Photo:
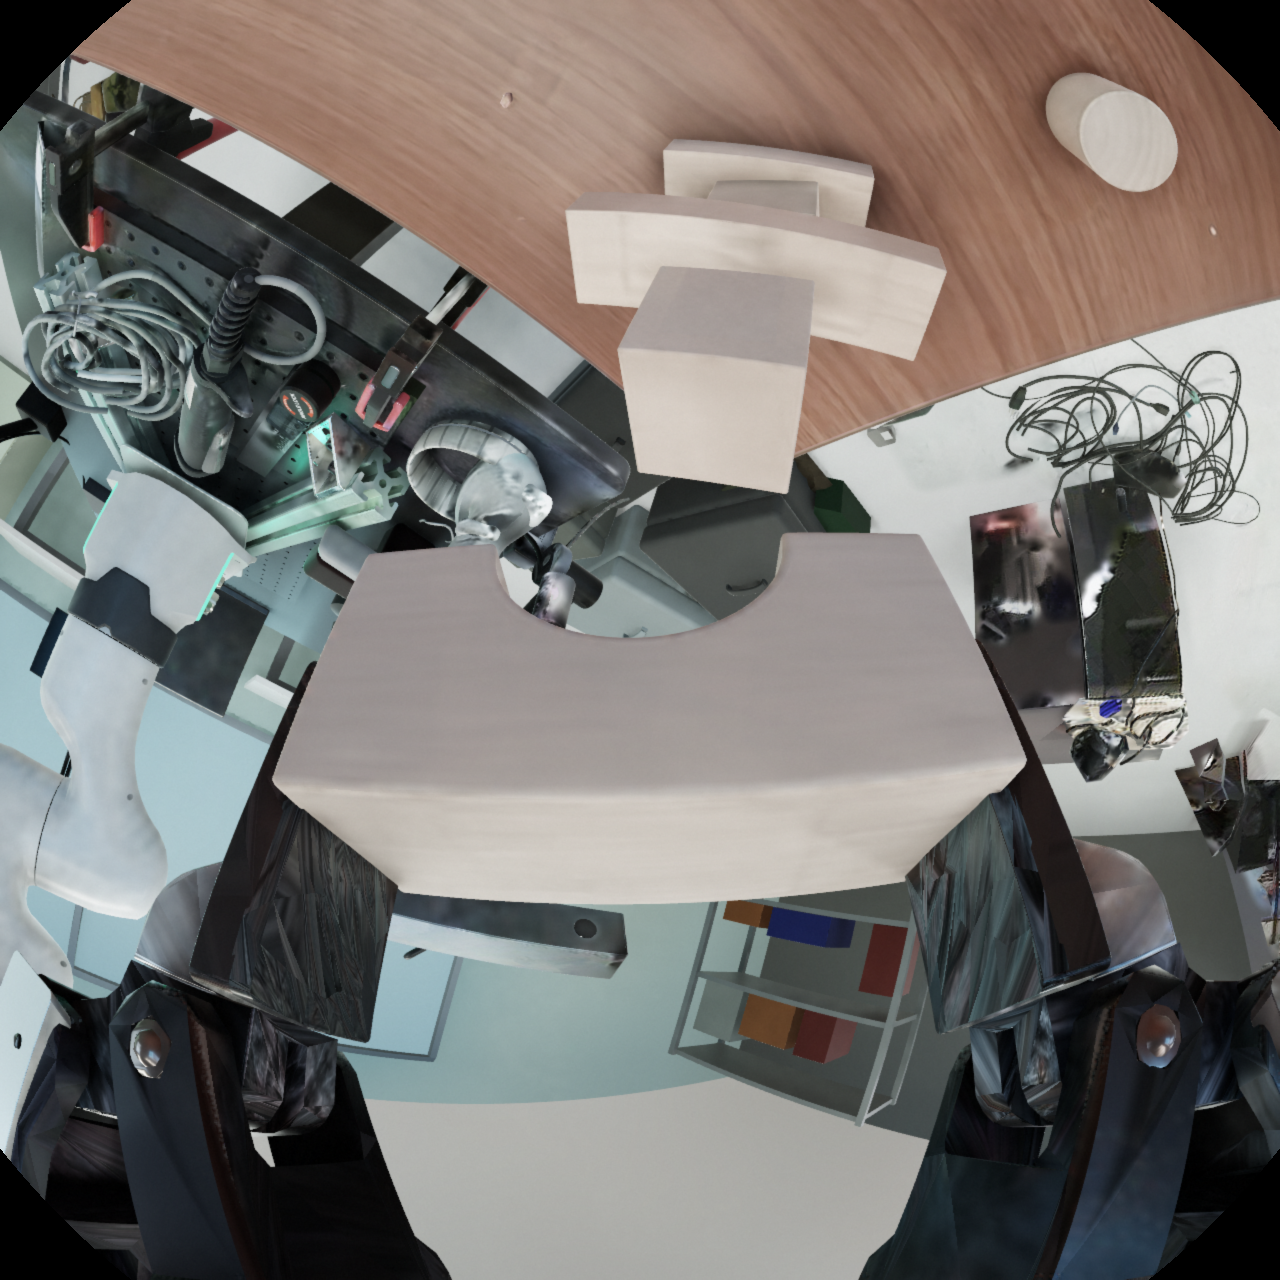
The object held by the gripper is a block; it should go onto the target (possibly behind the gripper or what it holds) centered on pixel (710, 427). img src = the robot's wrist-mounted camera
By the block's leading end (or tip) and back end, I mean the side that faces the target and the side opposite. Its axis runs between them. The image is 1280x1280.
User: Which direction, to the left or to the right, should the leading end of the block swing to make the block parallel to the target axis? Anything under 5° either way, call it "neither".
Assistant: Right
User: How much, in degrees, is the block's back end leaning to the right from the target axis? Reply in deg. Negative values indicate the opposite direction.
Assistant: 12.3
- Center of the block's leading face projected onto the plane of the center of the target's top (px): (711, 398)
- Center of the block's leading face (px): (645, 630)
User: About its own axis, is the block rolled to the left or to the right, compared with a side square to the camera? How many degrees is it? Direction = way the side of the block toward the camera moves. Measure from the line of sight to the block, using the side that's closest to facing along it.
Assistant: Left, 1.9°
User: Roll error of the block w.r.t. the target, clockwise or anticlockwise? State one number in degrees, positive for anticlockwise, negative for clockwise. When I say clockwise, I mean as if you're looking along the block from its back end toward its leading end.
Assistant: -1.1
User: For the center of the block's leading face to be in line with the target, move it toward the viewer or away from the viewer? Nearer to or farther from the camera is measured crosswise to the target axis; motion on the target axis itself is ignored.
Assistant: Away
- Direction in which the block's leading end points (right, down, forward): [0.00, -0.75, 0.66]
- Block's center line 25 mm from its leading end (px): (647, 829)
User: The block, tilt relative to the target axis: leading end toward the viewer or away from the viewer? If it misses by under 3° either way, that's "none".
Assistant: Away
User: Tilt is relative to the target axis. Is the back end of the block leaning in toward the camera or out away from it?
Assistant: toward
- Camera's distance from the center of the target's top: 9.6 cm
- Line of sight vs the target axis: 44.3°
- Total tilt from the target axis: 23.0°
